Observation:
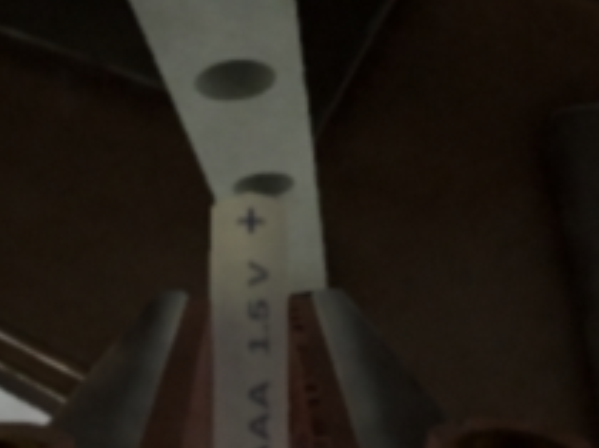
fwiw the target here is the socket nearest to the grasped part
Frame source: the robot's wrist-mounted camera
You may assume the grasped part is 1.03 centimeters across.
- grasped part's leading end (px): (249, 199)
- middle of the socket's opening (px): (235, 81)
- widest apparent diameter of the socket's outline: 83 px
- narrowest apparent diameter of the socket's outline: 41 px
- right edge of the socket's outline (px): (276, 76)
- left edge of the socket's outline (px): (194, 86)
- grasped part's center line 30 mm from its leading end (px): (250, 417)
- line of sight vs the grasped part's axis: 66°
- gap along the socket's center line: 20.5 mm
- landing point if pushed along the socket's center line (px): (233, 72)

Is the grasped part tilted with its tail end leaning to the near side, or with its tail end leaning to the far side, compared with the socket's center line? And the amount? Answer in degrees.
near side, 2°

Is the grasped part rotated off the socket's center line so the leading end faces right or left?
right

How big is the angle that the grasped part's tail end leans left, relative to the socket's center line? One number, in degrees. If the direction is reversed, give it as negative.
6

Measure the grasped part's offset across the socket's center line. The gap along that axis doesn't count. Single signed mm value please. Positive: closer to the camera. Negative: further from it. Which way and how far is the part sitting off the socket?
2.5

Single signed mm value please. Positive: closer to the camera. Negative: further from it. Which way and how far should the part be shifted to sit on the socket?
-2.5
